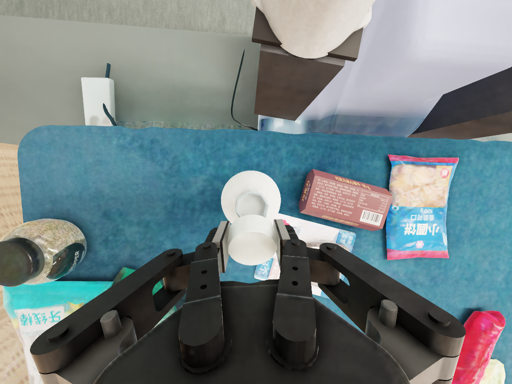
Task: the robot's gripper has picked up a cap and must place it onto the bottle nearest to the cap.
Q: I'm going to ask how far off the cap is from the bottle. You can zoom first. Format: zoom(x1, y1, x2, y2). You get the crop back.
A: zoom(190, 160, 300, 270)
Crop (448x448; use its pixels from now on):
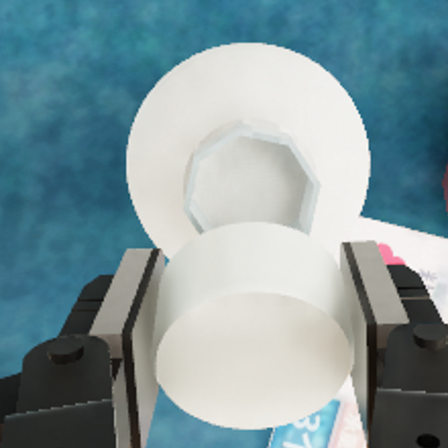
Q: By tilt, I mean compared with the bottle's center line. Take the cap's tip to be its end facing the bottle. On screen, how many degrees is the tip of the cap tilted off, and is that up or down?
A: 25°, up
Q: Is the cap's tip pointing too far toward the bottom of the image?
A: No
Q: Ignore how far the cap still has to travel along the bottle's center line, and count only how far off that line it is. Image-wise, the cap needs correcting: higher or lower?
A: Higher
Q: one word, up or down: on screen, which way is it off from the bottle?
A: down
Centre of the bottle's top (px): [251, 197]
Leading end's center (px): [252, 295]
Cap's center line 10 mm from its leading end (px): [253, 334]
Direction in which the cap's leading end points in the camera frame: [-0.04, -0.51, 0.86]
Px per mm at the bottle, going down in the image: 4.5
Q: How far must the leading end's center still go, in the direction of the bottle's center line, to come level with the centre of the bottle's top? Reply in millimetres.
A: Can't tell exactly when looking along the axis: probably 11 to 29 mm. A look from the side would help.
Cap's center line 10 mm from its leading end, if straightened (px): [253, 313]
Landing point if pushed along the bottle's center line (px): [250, 267]
